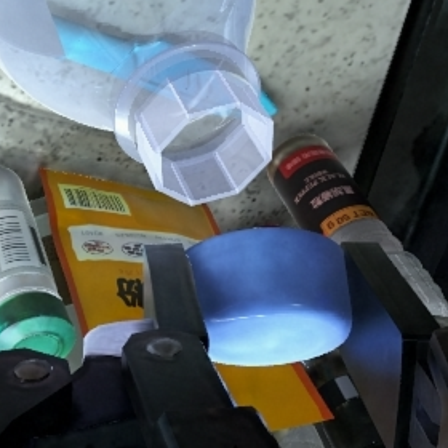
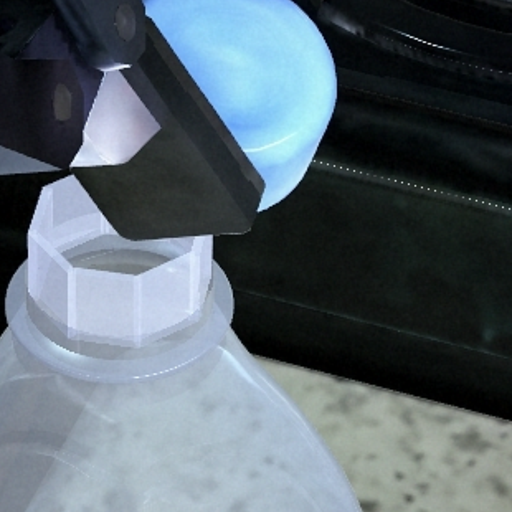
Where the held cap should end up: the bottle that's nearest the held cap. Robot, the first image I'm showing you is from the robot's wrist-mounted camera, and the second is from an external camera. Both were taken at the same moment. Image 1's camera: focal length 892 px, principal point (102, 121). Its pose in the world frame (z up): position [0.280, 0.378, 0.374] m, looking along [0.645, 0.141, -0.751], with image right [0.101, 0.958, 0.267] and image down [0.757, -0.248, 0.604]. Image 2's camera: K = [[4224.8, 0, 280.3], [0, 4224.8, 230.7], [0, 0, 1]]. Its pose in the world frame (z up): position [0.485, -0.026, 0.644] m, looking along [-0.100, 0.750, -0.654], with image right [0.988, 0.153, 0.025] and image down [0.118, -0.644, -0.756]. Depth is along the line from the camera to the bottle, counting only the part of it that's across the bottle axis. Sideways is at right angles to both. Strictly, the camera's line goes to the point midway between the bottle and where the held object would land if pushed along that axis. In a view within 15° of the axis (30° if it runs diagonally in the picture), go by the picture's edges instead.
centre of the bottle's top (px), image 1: (214, 155)
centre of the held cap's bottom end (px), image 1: (258, 263)
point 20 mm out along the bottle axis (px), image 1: (254, 225)
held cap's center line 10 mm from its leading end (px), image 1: (264, 313)
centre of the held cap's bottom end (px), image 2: (203, 119)
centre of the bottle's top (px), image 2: (120, 221)
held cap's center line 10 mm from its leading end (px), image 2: (221, 82)
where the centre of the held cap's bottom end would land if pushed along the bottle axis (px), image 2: (201, 225)
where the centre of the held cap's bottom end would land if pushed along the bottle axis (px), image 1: (220, 195)
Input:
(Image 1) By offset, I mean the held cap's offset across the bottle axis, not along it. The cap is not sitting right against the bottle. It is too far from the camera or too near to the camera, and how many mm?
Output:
Too far from the camera, by 11 mm.
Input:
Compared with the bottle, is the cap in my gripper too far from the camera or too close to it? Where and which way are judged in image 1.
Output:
It's too far from the camera.
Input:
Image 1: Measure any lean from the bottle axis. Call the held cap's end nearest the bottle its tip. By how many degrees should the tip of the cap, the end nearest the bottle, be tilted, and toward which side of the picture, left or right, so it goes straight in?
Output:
20° to the left
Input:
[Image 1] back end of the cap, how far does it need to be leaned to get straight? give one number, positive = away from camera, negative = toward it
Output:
-11°
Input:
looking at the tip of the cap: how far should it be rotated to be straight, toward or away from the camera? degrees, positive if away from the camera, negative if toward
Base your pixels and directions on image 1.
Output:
+11°
